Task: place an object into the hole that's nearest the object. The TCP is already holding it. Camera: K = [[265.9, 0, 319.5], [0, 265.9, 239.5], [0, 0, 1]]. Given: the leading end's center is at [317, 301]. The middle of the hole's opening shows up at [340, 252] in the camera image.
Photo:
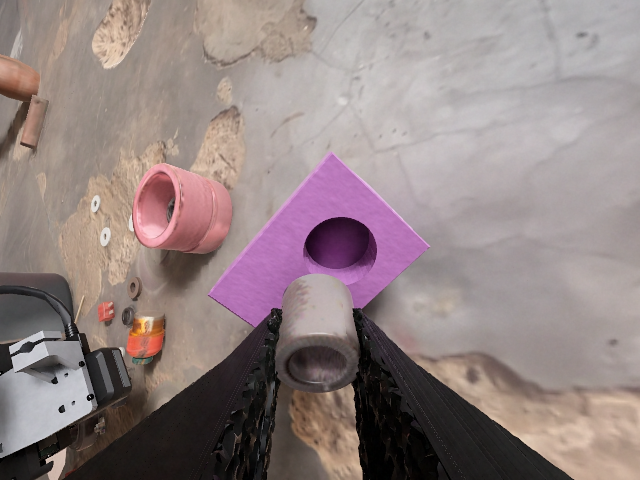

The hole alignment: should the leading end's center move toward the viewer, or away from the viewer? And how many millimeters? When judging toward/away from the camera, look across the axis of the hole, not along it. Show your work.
Leading end at [317, 301], hole at [340, 252]
Gap along the axis ≈ 14.7 mm
Pushed straight in, it lands at [316, 283]
Its miss has a component of 27.7 px away from the viewer
Scale that way ≈ 2.06 px/mm
Offset = 27.7 / 2.06 = 13.4 mm
=> toward, 13.4 mm

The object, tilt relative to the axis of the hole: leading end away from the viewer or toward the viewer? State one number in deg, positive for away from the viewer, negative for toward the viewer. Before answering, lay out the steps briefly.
If it were straight, the object would be seen about 32° from end-on
It's seen about 41° from end-on
Its tail end leans 41 - 32 = 9° away from the viewer, so its leading end points toward the viewer
=> -9
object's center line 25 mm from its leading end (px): [317, 354]
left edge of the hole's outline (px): [303, 256]
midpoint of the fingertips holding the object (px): [317, 323]
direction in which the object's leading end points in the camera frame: [-0.01, -0.48, 0.88]
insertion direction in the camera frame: [-0.02, -0.33, 0.95]
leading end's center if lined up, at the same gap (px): [343, 267]
